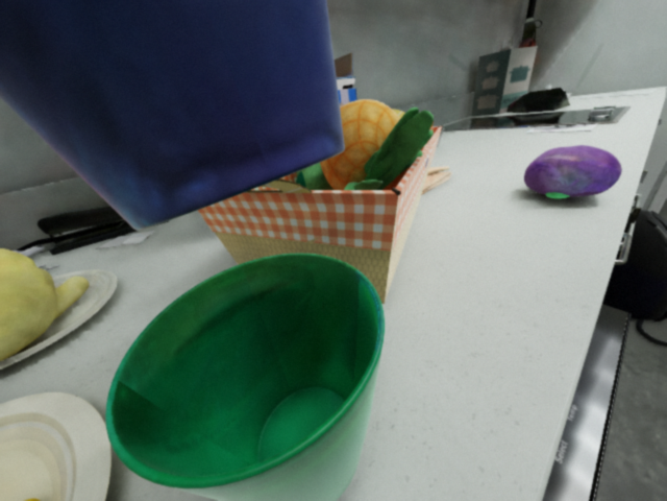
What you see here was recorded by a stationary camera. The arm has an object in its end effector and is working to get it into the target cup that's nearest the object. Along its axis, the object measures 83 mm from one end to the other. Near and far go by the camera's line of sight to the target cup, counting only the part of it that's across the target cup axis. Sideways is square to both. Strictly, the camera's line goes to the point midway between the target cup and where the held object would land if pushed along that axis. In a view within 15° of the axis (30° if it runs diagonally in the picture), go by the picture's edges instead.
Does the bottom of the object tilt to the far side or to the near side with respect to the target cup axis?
Near side

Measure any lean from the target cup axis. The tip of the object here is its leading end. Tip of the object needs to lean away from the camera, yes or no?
Yes

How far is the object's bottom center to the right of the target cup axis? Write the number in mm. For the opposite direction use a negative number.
10.4

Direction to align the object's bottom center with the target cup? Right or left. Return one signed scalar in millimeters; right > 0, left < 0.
-10.4

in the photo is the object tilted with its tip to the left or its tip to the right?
right

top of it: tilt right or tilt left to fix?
right

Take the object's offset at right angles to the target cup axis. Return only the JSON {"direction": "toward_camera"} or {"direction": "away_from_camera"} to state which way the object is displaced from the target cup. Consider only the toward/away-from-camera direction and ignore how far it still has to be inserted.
{"direction": "away_from_camera"}

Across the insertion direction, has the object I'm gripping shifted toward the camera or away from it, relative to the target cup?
It has shifted away from the camera.

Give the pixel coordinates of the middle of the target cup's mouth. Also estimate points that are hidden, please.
(257, 318)

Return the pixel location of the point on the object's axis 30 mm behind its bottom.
(184, 47)

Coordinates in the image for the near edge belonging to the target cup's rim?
(292, 446)

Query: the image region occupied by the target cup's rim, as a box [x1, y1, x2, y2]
[111, 254, 377, 475]

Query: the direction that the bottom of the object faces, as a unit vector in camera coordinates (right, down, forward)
[0.33, 0.87, 0.36]

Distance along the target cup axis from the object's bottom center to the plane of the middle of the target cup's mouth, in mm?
39.3 mm

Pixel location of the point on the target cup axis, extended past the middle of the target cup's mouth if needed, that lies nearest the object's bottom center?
(206, 199)

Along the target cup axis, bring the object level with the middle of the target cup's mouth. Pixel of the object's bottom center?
(286, 302)
